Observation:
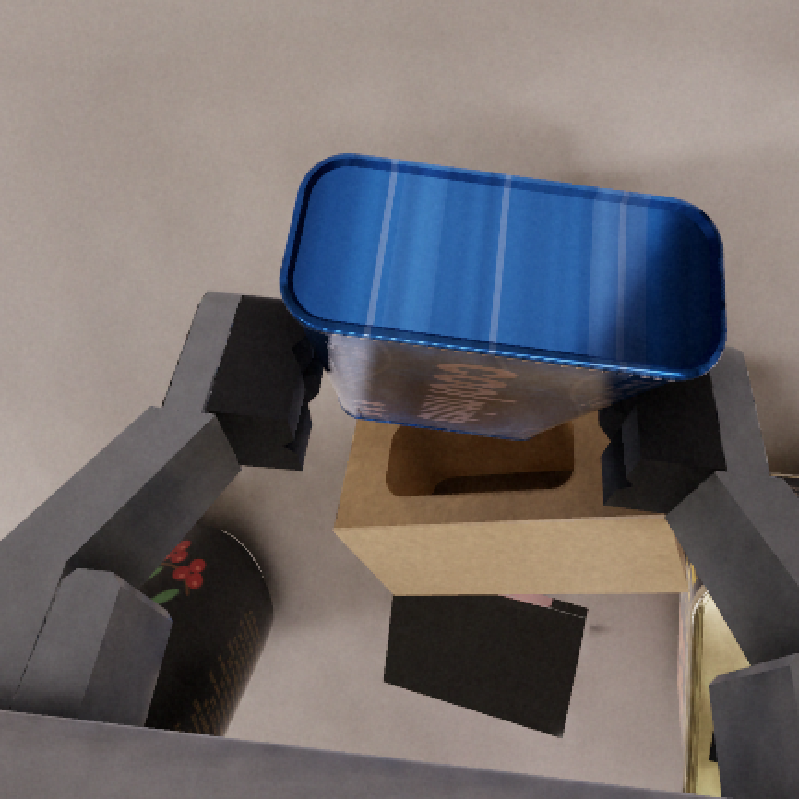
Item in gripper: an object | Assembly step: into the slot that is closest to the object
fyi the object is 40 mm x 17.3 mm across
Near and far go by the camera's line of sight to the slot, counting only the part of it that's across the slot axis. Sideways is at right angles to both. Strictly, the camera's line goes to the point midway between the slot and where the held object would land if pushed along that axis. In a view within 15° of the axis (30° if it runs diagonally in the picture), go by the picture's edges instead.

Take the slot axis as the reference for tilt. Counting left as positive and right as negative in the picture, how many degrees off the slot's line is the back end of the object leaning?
-8°
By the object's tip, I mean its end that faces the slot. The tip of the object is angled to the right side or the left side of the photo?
It is angled to the left side.
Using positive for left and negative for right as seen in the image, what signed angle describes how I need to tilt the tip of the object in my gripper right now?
-8°
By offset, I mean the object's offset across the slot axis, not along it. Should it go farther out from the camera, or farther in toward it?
Farther in toward the camera, 1.8 mm.
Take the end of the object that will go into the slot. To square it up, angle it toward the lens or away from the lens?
Toward the lens
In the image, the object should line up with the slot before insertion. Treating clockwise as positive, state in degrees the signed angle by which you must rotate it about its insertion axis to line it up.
-4°
